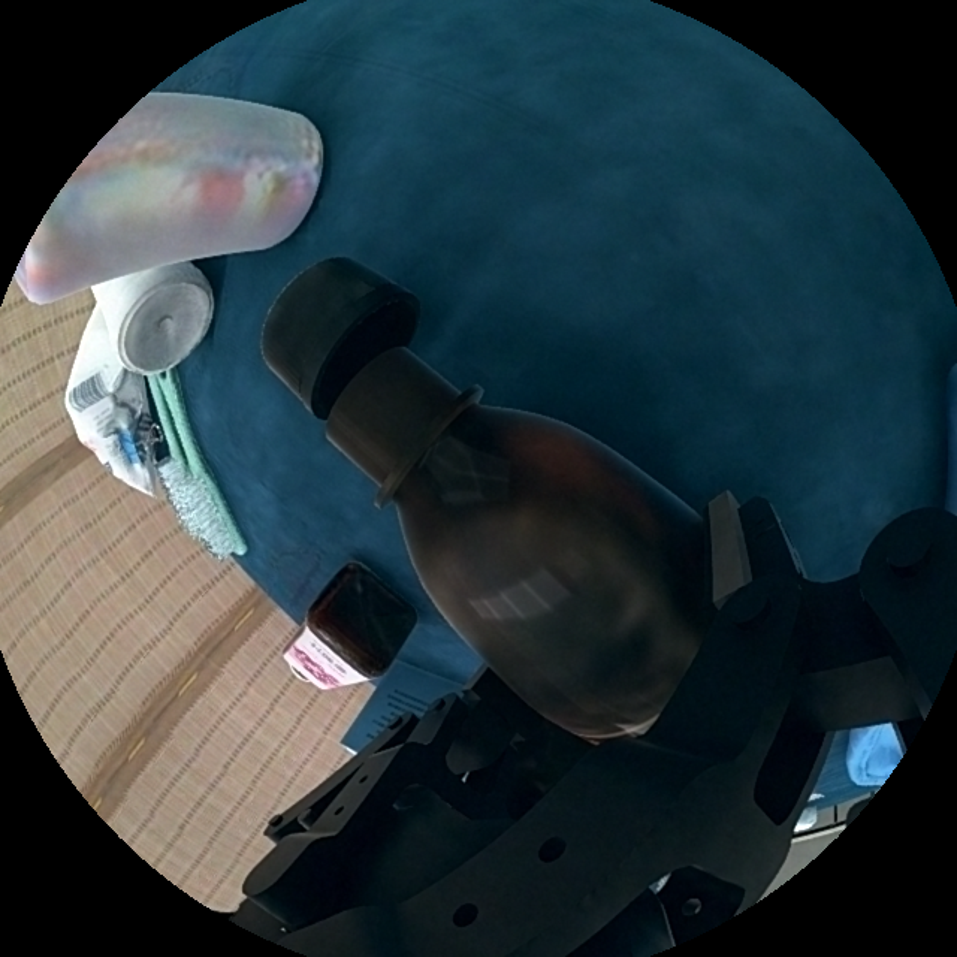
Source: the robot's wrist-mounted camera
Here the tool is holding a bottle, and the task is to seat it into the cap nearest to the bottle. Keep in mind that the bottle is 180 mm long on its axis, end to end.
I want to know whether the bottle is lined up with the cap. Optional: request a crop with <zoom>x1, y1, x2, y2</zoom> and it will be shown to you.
<zoom>220, 220, 690, 690</zoom>
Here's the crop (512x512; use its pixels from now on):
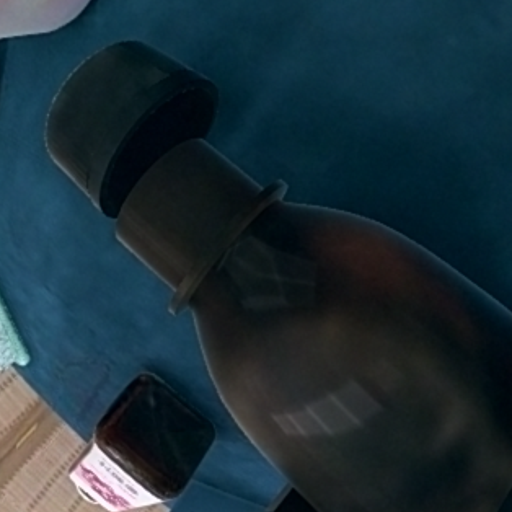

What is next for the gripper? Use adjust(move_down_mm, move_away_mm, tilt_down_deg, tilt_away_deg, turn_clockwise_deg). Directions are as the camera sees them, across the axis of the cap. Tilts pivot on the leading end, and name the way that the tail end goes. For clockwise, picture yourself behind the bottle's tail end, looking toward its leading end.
adjust(-5.7, -4.3, -1, -1, 0)

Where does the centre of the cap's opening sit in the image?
(163, 152)

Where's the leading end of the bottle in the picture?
(162, 190)

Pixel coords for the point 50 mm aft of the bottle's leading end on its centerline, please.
(356, 360)

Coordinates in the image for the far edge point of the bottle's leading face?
(178, 200)

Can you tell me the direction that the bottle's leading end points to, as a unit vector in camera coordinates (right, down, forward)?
[-0.75, -0.66, -0.05]

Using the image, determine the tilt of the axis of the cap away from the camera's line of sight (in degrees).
66°

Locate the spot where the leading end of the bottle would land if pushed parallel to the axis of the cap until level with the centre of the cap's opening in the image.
(151, 181)
